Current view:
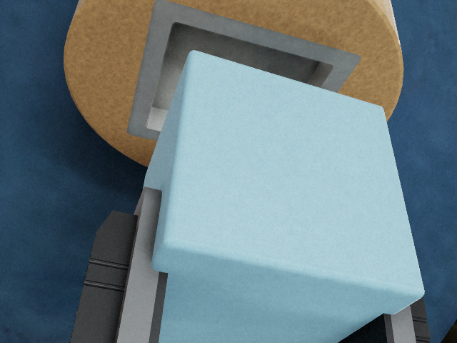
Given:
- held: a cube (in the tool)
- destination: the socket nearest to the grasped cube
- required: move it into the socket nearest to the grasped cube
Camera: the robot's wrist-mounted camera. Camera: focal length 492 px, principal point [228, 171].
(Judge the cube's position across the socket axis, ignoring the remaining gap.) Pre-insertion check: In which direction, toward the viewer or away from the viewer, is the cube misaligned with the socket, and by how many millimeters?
Toward the viewer, 17.0 mm

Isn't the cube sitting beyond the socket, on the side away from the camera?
No

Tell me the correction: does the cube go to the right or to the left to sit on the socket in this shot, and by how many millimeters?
To the left, 7.3 millimeters

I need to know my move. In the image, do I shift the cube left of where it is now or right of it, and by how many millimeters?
Left of it, 7.3 mm

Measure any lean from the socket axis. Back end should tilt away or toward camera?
away

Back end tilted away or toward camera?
toward

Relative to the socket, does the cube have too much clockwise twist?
Yes.

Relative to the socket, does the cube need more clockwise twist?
No.

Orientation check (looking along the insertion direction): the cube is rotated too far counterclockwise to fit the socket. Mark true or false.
False
